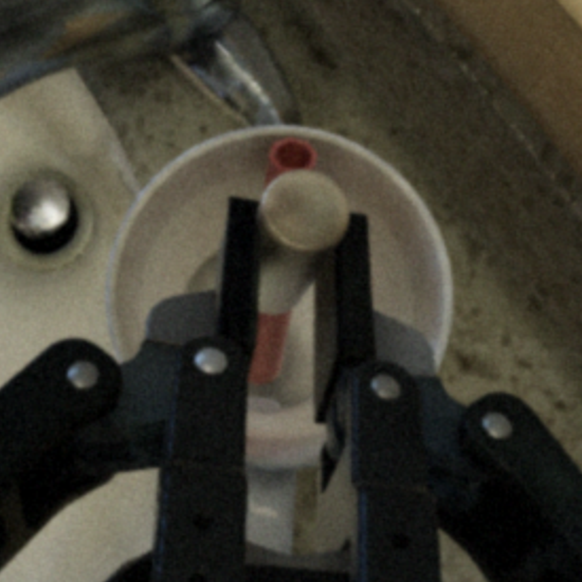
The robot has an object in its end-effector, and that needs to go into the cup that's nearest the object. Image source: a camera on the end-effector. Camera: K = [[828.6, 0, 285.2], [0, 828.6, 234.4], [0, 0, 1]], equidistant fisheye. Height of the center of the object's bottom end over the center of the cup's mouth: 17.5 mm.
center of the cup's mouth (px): x=282, y=293
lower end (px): x=270, y=281
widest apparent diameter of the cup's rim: 329 px
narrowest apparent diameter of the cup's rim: 320 px
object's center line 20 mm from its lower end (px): x=282, y=256
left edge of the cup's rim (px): x=115, y=290
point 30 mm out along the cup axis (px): x=290, y=276
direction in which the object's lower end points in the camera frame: [-0.15, 0.33, 0.93]
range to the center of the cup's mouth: 21.6 cm
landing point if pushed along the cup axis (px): x=267, y=290
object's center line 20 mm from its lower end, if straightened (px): x=275, y=269
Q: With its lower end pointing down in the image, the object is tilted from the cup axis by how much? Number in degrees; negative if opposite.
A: 8
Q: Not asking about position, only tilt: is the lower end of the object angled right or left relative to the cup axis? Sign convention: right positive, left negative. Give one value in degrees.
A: -5
